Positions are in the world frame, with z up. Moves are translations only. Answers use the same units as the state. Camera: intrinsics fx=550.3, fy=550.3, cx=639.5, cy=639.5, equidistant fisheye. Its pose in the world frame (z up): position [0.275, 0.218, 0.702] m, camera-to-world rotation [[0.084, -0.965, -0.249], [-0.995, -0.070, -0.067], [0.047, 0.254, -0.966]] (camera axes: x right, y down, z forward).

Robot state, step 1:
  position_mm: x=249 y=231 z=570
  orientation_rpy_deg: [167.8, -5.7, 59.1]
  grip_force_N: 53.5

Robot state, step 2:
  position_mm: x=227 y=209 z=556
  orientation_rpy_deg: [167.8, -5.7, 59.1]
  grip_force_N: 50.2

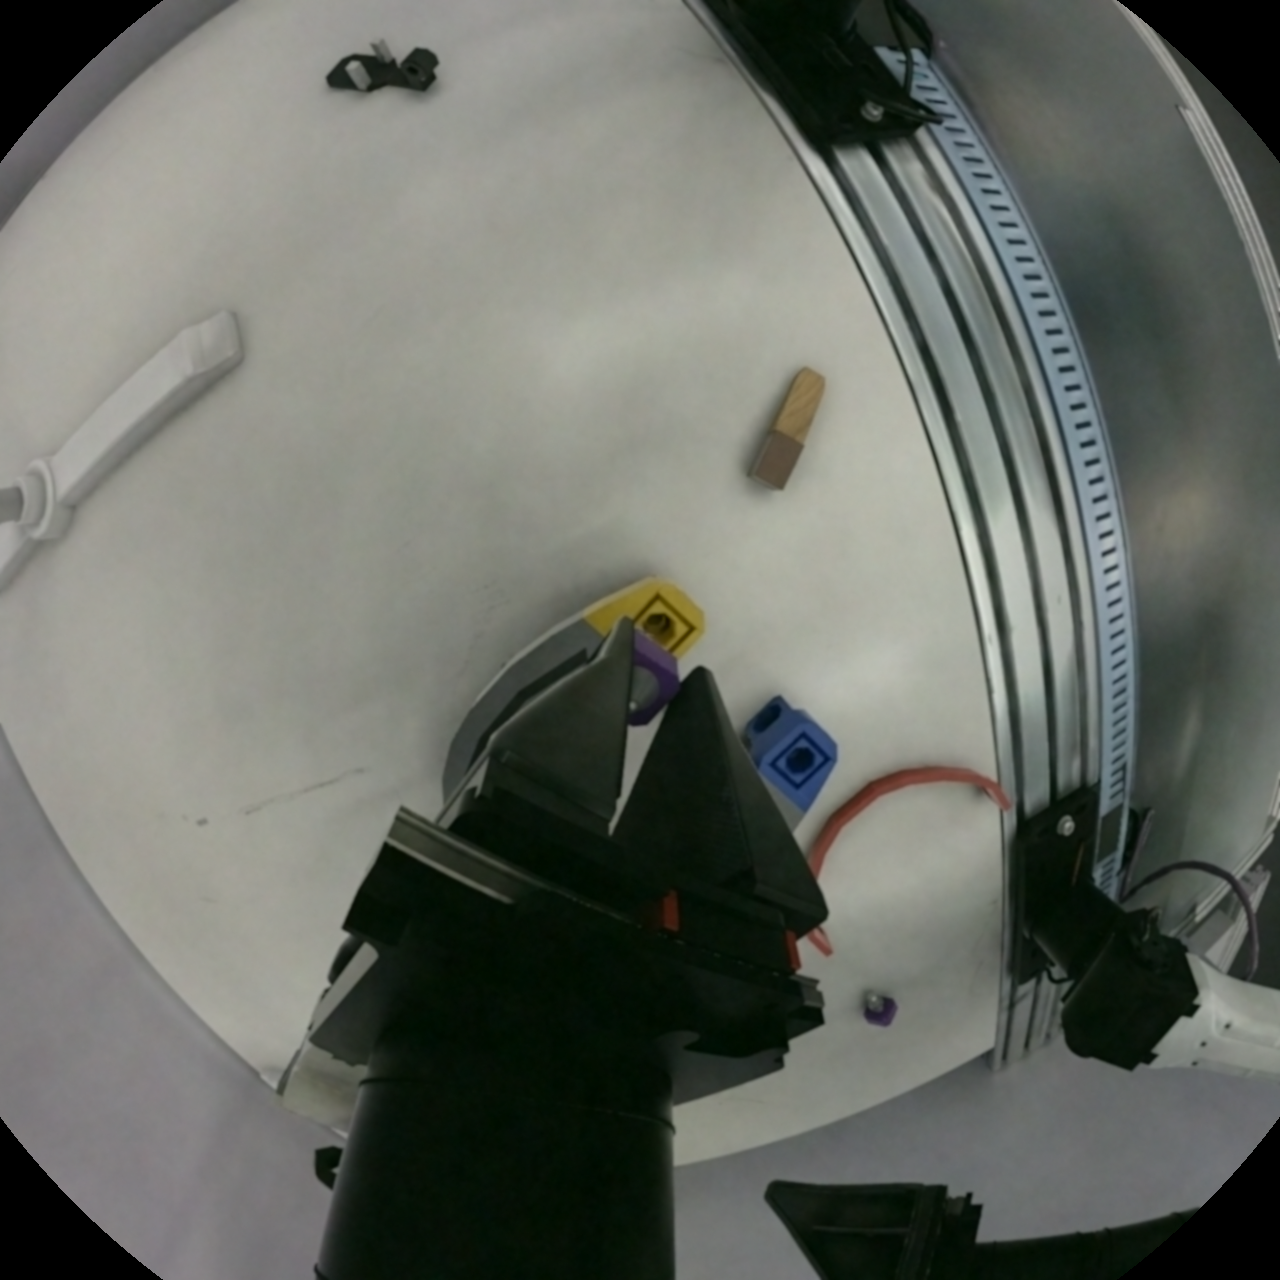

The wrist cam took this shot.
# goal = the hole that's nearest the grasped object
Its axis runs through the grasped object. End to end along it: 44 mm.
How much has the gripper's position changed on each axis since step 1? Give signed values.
x=-22 y=-22 z=-14
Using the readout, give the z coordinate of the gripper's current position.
556 mm
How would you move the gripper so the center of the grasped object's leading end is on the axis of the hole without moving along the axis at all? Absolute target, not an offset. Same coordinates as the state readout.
x=224 y=200 z=556
